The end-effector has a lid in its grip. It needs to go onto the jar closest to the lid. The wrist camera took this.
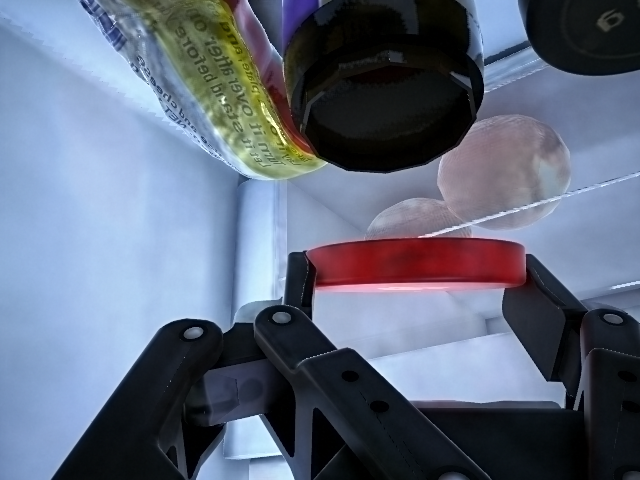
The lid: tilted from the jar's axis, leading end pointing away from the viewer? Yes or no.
no
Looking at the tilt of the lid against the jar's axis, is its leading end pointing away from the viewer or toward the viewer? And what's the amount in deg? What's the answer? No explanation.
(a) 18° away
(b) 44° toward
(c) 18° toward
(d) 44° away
c
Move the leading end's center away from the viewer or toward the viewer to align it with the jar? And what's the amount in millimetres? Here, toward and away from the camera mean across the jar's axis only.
toward, 5 mm
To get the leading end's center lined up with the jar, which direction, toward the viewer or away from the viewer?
toward
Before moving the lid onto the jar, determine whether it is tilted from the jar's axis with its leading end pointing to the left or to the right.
right
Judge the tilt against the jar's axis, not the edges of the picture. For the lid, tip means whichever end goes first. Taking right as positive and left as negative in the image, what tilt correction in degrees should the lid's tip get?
-4°
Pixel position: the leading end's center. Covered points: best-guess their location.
(411, 251)
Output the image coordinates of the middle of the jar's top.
(387, 125)
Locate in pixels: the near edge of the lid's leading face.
(407, 237)
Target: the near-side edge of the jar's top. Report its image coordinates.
(379, 63)
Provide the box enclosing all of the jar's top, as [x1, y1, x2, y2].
[302, 63, 475, 172]
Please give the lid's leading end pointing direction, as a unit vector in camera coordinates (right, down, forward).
[-0.01, -0.99, 0.13]
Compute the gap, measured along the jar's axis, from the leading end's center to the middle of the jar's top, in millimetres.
44 mm
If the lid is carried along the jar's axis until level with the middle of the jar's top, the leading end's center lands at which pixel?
(397, 133)
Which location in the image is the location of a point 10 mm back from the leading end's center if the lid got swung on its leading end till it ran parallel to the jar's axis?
(414, 282)
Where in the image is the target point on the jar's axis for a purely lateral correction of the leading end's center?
(400, 245)
